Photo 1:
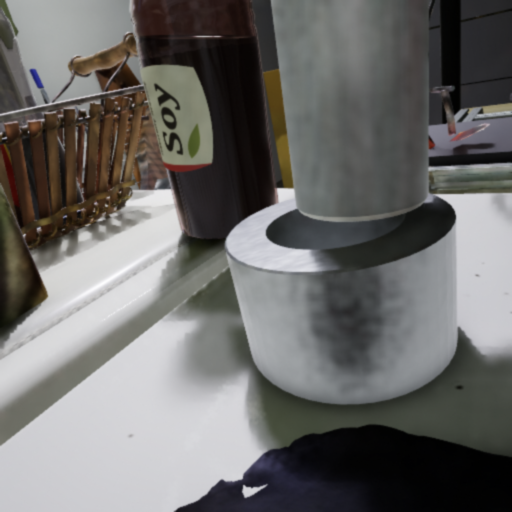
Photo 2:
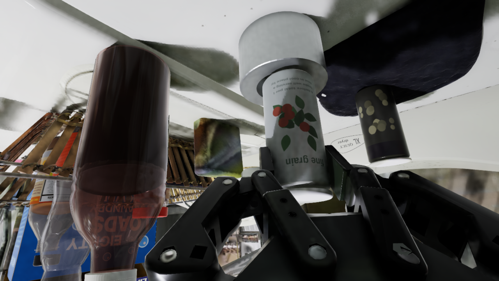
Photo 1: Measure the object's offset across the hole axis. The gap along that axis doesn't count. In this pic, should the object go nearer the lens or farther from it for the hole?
Nearer
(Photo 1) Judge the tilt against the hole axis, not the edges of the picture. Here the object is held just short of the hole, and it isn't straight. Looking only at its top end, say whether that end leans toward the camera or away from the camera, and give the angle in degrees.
Away from the camera, 3°
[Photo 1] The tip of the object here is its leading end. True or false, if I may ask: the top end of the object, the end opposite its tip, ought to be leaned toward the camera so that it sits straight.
True
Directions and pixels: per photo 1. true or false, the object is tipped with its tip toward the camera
true
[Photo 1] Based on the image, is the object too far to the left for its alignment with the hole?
No
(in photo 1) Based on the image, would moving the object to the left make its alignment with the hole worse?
No
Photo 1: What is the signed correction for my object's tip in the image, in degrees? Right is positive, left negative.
2°
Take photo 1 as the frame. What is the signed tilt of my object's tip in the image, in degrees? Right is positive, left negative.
-2°
